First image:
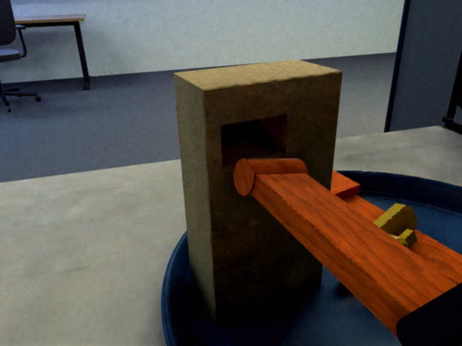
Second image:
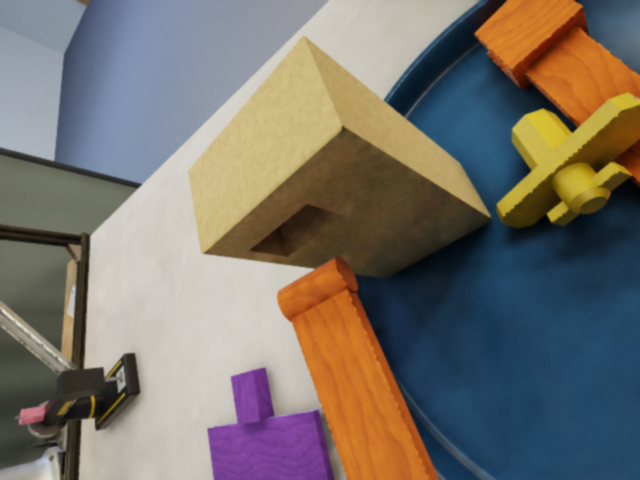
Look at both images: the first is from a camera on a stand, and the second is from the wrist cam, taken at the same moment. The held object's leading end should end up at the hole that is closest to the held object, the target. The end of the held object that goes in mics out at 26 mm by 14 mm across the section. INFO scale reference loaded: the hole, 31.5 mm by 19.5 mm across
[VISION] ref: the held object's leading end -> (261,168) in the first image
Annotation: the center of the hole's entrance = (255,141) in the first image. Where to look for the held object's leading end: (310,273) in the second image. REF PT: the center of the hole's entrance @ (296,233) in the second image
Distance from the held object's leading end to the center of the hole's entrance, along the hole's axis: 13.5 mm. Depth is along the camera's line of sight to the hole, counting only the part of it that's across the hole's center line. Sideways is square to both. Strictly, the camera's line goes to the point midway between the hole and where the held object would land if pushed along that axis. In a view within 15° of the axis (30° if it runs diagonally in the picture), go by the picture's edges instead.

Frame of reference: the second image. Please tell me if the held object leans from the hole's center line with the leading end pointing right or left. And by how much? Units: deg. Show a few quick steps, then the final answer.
Leading end at (310,273)
50 mm back along its center line: (366,415)
If it were straight, that would be at (354,420)
The difference has a component of 13.6 px right
At about 3.24 px/mm, that's 13.6 / 3.24 = 4.2 mm
Its tail end leans asin(4.2 / 50) = 5° that way, so its leading end points left
Answer: Left, 5°

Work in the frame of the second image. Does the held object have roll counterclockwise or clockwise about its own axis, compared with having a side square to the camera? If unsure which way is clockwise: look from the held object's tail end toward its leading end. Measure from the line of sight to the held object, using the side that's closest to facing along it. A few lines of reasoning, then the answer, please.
Across its leading end, its midline runs from (282,289) to (339,256)
Square to the camera, that would run from (277,286) to (343,260)
So it's rolled about 24° counterclockwise
Answer: Counterclockwise

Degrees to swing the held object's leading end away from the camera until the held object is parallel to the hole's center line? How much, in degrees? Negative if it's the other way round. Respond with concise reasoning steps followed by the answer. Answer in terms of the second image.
If it were straight, the held object would be seen about 69° from end-on
It's seen about 72° from end-on
Its tail end leans 72 - 69 = 3° farther from the camera, so its leading end points closer to the camera
Answer: 3

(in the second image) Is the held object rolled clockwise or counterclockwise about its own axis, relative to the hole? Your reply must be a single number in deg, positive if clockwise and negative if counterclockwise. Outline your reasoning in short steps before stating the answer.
Across its leading end, its midline runs from (282,289) to (339,256)
Matched to the hole, that would run from (287,289) to (335,255)
So it's rolled about 13° clockwise
Answer: 13

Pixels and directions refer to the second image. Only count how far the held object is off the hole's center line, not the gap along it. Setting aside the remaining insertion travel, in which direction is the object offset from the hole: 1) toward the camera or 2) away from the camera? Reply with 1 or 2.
2

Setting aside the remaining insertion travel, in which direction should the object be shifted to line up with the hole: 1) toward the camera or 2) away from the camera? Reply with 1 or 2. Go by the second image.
1
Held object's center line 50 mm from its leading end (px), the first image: (347,241)
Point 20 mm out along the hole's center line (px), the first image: (279,157)
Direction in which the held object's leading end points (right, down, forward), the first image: [-0.46, -0.45, 0.76]
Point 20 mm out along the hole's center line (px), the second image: (311,283)
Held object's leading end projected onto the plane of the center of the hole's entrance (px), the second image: (300,241)
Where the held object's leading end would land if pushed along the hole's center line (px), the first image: (246,156)
